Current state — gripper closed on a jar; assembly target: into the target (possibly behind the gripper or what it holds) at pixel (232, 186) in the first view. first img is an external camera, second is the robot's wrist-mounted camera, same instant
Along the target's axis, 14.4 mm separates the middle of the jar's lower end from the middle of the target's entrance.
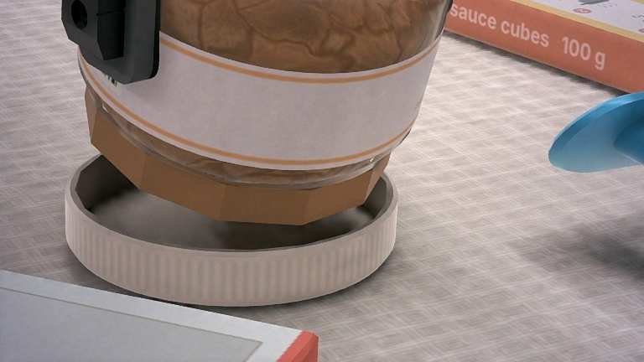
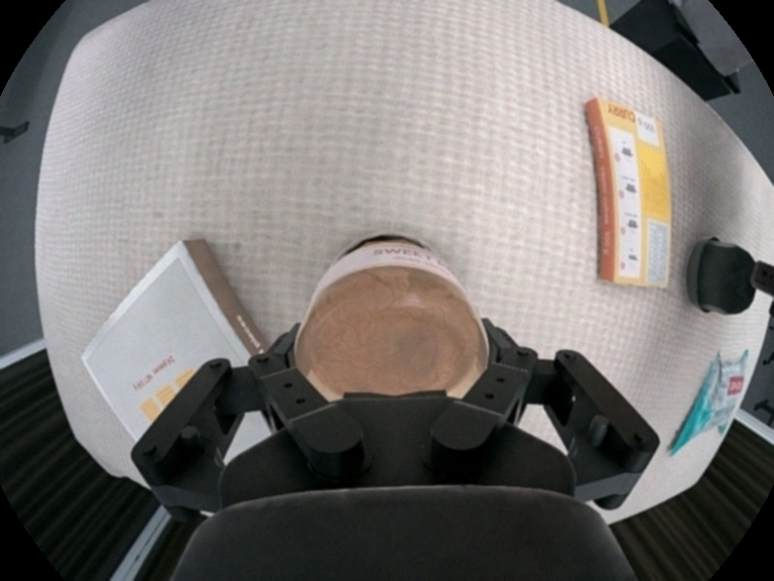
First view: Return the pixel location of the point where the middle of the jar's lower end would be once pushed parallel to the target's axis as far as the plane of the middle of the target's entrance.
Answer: (235, 184)

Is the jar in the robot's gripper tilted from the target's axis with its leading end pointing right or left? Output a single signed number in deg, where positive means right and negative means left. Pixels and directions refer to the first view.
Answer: -10

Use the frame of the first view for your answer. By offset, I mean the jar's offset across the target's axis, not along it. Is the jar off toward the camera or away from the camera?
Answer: away from the camera

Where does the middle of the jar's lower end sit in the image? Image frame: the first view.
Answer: (236, 130)

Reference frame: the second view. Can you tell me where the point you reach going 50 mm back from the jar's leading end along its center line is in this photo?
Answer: (391, 357)

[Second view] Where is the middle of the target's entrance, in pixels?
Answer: (388, 297)

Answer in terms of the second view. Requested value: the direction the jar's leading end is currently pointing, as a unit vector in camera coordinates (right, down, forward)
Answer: [0.00, -0.46, 0.89]

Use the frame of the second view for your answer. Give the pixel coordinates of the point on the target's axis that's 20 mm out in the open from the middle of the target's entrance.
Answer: (388, 304)

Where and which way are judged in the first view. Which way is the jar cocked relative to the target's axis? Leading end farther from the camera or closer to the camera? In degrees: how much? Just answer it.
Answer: Farther, 13 deg

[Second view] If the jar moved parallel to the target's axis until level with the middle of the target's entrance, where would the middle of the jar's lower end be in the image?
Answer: (390, 296)

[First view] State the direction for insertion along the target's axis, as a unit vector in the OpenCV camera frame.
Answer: [-0.04, 0.93, 0.37]

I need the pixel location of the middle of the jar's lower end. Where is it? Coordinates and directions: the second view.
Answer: (390, 301)
